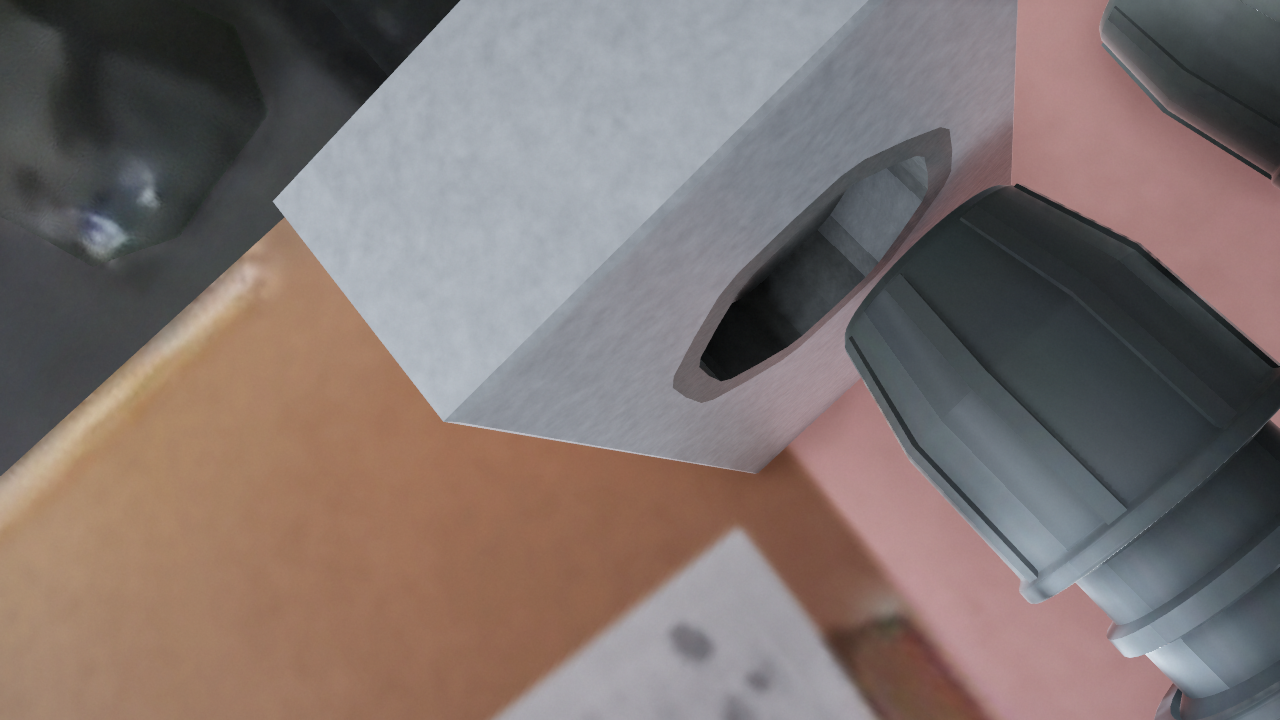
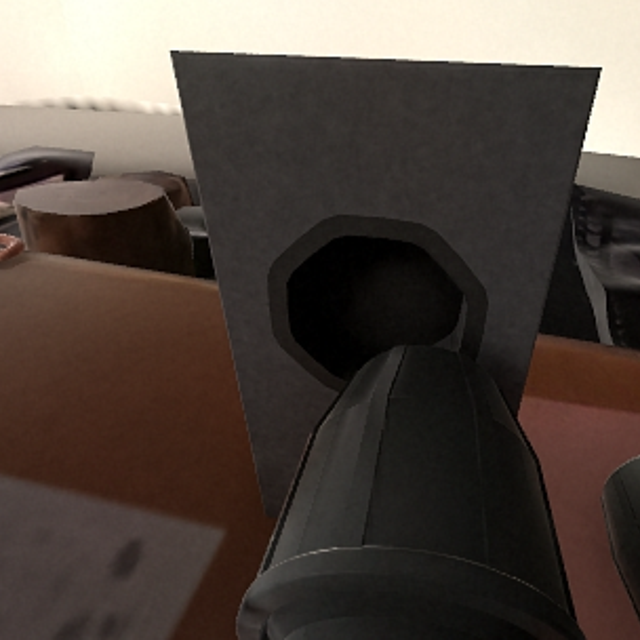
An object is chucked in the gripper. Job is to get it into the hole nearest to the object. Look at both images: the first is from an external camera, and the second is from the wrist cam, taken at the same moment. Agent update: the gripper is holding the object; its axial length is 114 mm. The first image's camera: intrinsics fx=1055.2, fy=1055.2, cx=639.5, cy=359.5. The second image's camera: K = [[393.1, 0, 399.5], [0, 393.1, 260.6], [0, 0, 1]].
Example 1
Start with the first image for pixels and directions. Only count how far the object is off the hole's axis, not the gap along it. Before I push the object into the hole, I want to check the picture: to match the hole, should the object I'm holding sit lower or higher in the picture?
lower
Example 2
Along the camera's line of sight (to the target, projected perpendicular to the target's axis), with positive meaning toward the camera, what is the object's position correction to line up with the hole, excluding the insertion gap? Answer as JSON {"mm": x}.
{"mm": 18.4}
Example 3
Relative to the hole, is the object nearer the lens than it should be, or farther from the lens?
Farther
